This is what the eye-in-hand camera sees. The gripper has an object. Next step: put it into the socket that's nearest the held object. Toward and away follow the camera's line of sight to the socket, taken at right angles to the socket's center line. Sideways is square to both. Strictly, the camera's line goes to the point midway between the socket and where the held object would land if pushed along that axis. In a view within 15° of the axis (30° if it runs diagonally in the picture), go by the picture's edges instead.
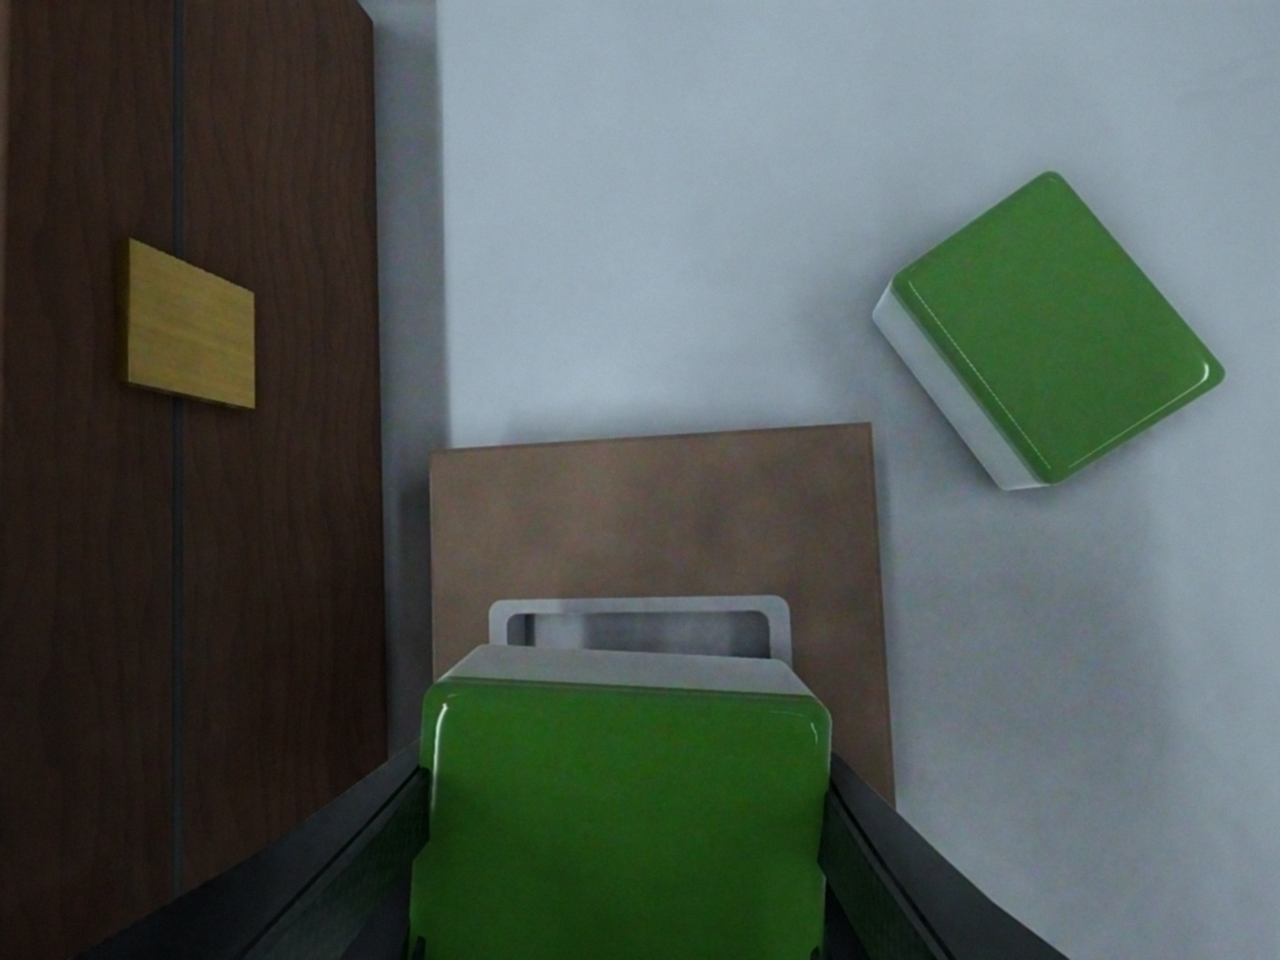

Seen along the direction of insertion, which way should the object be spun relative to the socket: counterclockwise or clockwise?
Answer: It should be spun counterclockwise.

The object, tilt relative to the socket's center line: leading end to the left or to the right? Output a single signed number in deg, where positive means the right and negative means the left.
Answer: -9

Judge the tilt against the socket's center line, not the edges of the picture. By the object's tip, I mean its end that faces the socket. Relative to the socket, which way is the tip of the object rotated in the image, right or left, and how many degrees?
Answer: Left, 9 degrees

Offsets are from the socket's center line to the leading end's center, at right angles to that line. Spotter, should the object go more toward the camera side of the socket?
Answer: Yes

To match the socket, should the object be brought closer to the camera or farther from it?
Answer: Closer

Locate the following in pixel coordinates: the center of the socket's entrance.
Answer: (636, 711)

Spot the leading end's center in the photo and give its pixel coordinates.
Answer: (625, 763)

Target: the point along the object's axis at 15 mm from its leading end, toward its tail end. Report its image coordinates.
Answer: (622, 806)

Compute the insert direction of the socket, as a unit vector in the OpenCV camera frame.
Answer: [0.18, 0.06, 0.98]

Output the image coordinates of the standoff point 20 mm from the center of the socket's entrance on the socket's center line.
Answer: (614, 747)

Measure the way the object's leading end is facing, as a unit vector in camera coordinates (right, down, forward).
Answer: [0.00, 0.04, 1.00]

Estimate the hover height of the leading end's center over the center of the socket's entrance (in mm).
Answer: 21

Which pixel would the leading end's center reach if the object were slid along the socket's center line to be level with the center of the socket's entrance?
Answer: (647, 722)
